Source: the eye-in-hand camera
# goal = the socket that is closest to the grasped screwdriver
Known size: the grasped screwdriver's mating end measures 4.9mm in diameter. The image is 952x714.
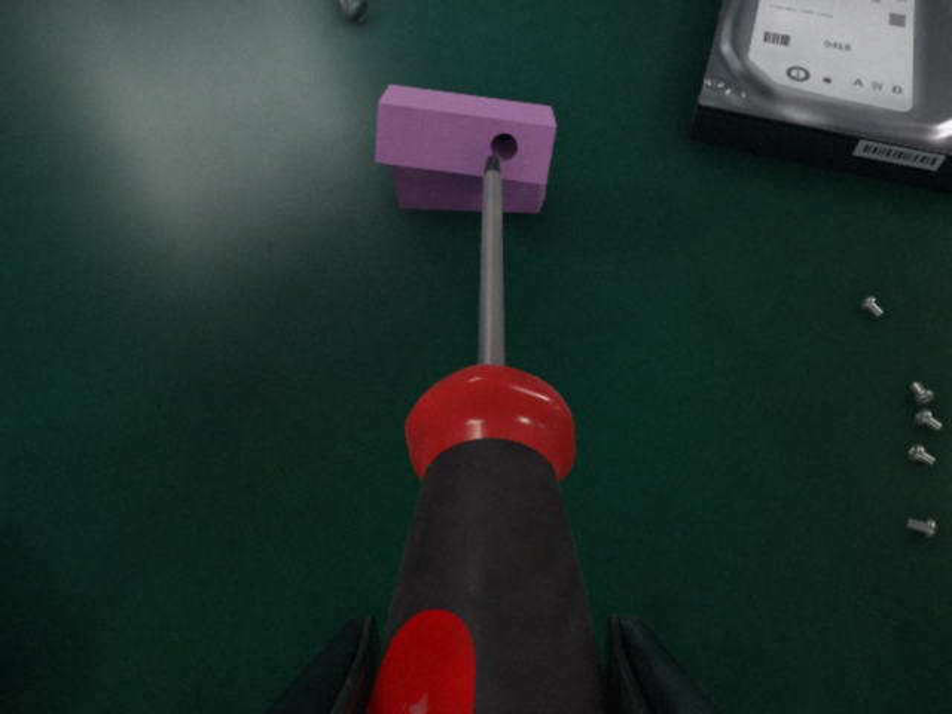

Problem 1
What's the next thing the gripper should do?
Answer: Swing the grasped screwdriver's back end 7 degrees up in the image, pivoting on its leading end. Shift the grasped screwdriver 3 mm right and 3 mm down in the image. Then slide it straight in.
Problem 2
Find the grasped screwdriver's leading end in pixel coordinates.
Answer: (492, 157)
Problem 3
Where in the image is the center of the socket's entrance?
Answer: (504, 147)
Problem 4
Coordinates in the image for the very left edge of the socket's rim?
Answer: (490, 147)
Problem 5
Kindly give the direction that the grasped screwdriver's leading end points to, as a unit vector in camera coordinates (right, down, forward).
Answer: [0.03, -0.62, 0.79]
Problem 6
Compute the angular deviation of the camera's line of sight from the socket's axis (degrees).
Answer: 15 degrees
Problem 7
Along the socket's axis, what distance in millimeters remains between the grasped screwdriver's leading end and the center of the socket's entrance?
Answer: Hard to tell from nearly end-on: about 6 to 30 mm. A look from the side would settle it.
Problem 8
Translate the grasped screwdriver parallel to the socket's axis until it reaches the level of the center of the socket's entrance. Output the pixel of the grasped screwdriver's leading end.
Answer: (492, 138)
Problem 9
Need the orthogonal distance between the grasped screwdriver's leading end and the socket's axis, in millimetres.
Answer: 4 mm
